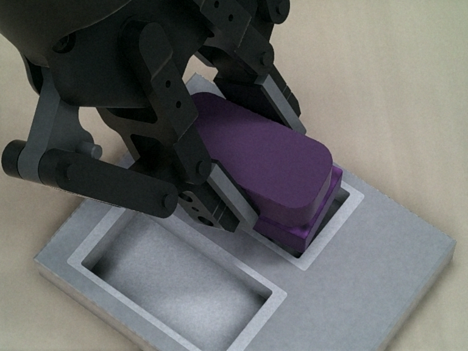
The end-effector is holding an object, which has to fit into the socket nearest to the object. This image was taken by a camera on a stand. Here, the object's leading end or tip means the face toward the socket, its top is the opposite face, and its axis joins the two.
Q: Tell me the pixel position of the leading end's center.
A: (248, 185)
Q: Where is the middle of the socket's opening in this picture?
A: (255, 180)
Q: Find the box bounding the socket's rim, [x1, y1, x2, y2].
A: [161, 105, 351, 260]
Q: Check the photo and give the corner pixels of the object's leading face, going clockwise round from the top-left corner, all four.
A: (195, 117), (341, 185), (304, 255), (156, 184)
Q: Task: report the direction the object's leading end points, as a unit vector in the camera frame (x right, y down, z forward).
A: [0.01, 0.41, 0.91]
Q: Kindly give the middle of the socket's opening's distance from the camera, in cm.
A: 53.5 cm
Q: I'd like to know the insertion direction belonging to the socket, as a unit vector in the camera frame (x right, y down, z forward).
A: [0.04, 0.43, 0.90]
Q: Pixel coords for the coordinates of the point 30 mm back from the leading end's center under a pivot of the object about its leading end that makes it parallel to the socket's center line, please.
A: (246, 149)
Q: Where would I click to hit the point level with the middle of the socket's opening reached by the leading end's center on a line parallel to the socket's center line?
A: (248, 187)
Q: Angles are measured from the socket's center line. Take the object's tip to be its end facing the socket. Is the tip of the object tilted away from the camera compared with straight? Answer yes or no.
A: yes
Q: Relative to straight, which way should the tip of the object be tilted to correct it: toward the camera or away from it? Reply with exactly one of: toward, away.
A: toward
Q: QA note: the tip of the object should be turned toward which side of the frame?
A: Right
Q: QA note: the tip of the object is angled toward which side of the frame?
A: Left
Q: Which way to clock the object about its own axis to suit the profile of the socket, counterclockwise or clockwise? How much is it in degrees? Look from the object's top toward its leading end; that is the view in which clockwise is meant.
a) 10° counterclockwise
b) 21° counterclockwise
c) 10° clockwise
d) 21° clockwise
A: c
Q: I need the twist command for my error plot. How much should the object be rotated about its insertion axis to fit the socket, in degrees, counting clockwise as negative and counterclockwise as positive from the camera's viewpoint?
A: -10°
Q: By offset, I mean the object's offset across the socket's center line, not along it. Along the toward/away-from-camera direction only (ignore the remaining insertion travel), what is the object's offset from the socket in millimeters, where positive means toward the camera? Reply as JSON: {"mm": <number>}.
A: {"mm": 3}
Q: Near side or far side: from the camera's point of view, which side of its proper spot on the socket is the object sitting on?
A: Near side
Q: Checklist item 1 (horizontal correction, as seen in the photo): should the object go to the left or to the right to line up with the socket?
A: Right
